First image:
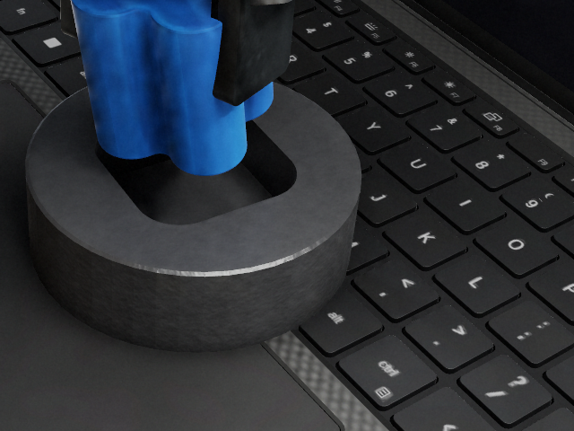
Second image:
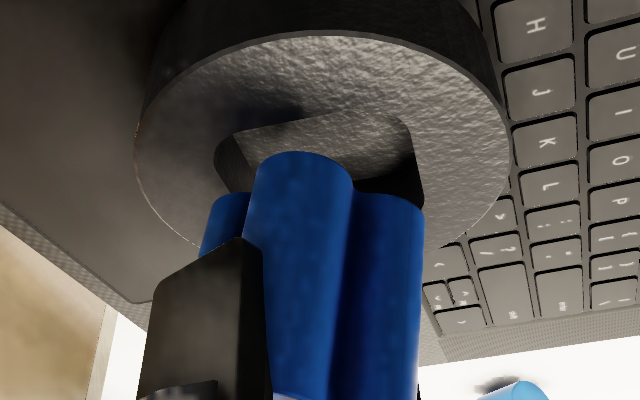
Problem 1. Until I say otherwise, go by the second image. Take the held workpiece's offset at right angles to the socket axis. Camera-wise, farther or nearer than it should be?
Nearer
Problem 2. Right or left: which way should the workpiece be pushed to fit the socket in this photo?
It should be pushed to the right.
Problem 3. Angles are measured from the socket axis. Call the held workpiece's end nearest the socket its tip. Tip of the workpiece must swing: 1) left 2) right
1
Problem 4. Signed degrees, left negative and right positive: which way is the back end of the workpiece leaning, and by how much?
-8.0°
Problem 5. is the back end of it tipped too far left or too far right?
left
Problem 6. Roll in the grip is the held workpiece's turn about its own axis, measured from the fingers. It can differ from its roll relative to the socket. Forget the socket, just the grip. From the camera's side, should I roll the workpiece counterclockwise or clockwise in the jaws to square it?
clockwise
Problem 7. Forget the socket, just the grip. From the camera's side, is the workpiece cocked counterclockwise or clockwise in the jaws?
counterclockwise
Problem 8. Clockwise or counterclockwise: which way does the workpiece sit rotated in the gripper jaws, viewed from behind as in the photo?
Counterclockwise
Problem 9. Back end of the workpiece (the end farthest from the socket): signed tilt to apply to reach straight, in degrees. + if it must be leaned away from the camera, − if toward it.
-4.0°
